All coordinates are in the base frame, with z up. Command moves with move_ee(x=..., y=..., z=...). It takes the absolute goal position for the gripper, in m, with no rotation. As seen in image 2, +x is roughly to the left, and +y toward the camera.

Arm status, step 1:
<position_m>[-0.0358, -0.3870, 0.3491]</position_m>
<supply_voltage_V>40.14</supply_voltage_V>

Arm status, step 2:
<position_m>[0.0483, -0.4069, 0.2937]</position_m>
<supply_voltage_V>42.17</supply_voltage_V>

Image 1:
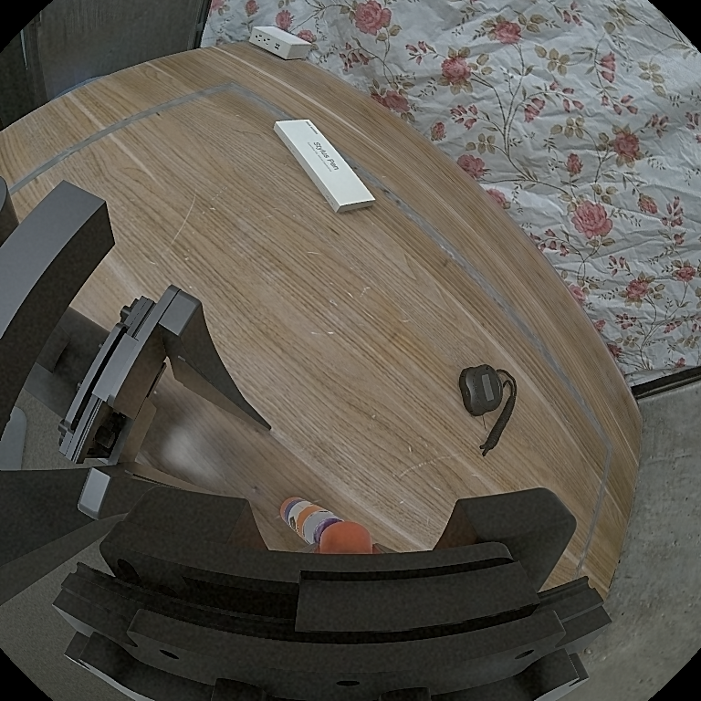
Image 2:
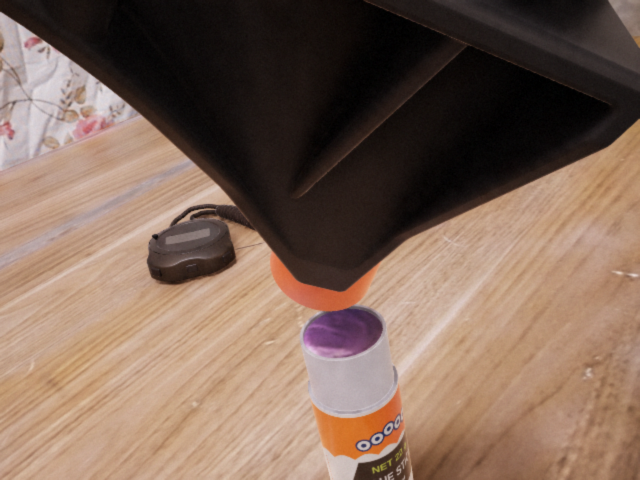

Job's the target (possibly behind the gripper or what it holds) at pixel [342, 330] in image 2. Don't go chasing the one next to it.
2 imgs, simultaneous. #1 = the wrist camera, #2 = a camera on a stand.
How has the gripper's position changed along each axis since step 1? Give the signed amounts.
[0.0841, -0.0199, -0.0554]
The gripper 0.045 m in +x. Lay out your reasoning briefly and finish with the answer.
Now at [0.0483, -0.4069, 0.2937]
Move by [0.0450, 0.0000, 0.0000]
x: 0.0483 + 0.0450 = 0.0933
y: -0.4069 + 0.0000 = -0.4069
z: 0.2937 + 0.0000 = 0.2937
So: move_ee(x=0.0933, y=-0.4069, z=0.2937)
